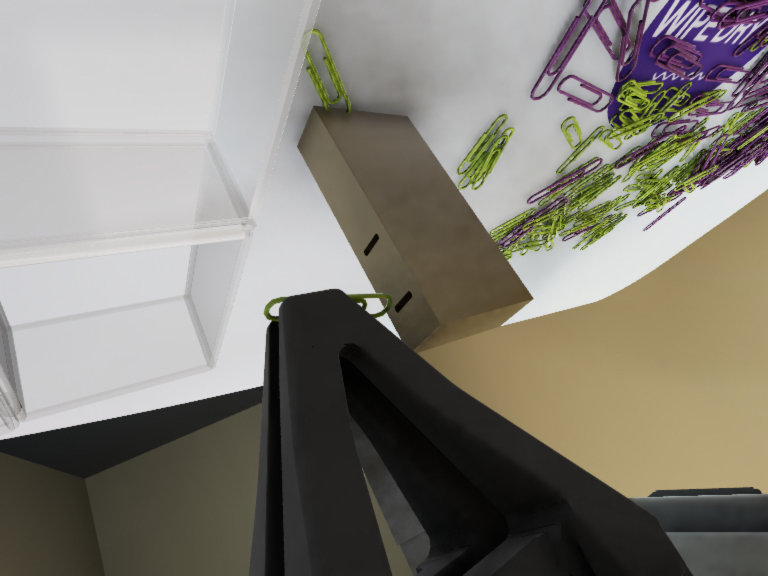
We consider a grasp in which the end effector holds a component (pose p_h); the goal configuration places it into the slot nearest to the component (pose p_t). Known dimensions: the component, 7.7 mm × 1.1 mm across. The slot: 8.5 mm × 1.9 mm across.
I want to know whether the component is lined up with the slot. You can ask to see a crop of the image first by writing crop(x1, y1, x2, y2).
crop(330, 260, 430, 360)
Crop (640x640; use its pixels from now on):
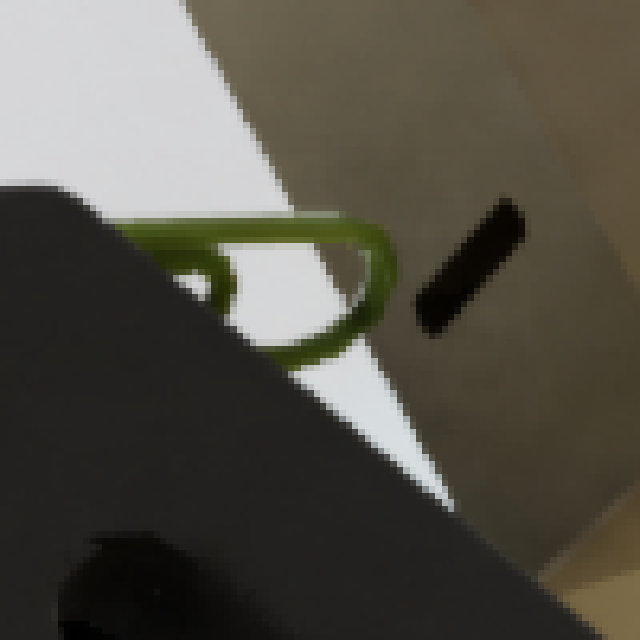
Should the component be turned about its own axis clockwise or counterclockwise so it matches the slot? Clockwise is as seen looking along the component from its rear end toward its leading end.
Clockwise
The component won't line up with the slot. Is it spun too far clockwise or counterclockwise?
It's spun 19.9° too far counterclockwise.
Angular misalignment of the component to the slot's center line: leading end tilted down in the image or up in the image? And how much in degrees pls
Down, 7.5 degrees
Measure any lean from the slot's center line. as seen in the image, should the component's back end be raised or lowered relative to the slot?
it should be lowered.
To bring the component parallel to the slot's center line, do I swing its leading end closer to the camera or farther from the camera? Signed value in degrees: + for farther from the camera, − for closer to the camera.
+2.6
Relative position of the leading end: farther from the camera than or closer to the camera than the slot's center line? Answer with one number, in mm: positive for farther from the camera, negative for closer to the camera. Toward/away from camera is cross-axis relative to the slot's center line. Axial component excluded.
0
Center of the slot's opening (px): (468, 268)
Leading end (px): (389, 289)
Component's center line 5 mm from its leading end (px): (282, 295)
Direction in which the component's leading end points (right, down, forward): [0.82, -0.02, 0.57]
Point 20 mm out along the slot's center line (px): (49, 361)
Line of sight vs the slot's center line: 50.1 degrees
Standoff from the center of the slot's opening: 4 mm
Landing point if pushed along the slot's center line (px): (472, 270)
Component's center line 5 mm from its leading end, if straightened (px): (288, 311)
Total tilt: 8.0 degrees
